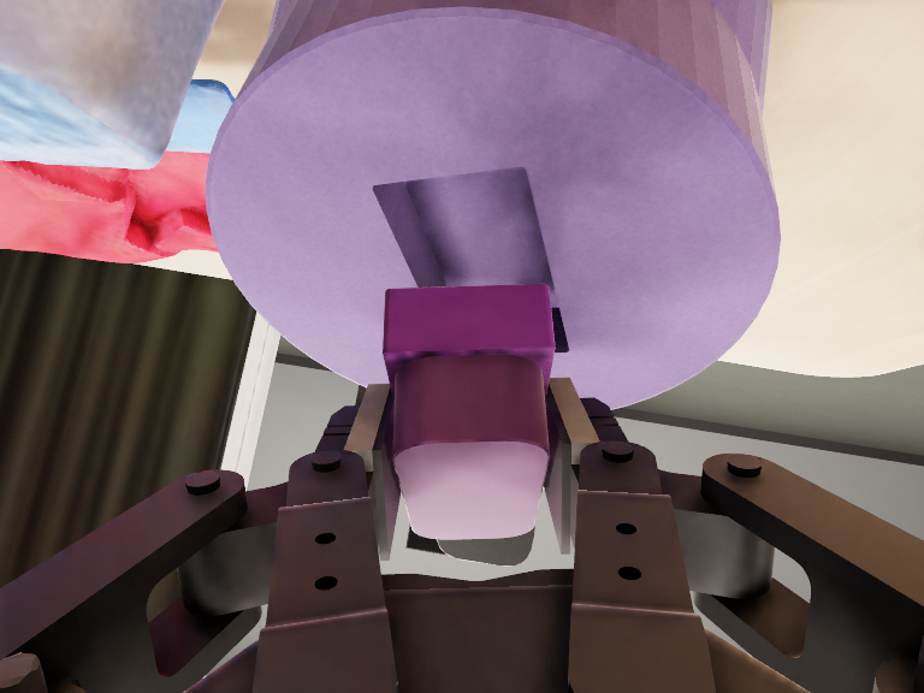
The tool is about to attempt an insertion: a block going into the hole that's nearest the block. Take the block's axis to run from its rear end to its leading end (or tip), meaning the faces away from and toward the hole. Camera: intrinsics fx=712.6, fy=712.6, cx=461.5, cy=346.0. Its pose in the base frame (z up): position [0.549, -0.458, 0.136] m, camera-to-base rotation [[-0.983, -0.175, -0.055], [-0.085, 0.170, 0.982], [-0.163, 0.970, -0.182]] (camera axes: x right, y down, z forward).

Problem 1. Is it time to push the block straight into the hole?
Not yet. Tilt the block's rear end 10° left and 5° toward the camera, pivoting on its leading end. Roll it 14° counterclockwise, as seen from its rear end. Move the block 3.8 mm away from the camera. Then guide it straight in.
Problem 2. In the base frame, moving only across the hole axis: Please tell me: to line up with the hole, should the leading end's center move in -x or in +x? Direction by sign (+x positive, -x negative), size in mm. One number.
+0.1
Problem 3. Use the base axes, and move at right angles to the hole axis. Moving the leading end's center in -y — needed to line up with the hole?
No
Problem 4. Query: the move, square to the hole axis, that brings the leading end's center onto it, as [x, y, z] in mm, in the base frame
[0.1, 3.5, 1.7]
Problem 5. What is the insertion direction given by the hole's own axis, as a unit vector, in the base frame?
[-0.03, 0.43, -0.90]
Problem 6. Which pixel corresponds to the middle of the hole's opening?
(481,277)
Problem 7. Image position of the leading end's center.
(468,364)
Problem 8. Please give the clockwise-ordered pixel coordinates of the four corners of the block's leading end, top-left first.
(384,286), (549,281), (528,420), (410,423)
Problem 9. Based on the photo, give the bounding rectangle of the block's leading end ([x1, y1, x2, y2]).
[384, 281, 549, 423]
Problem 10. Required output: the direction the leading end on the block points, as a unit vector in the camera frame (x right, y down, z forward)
[-0.02, -0.86, 0.51]
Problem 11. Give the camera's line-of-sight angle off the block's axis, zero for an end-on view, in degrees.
61°
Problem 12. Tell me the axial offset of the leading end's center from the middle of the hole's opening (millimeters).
30.2 mm
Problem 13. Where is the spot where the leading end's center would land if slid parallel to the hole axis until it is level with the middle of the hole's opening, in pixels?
(484,268)
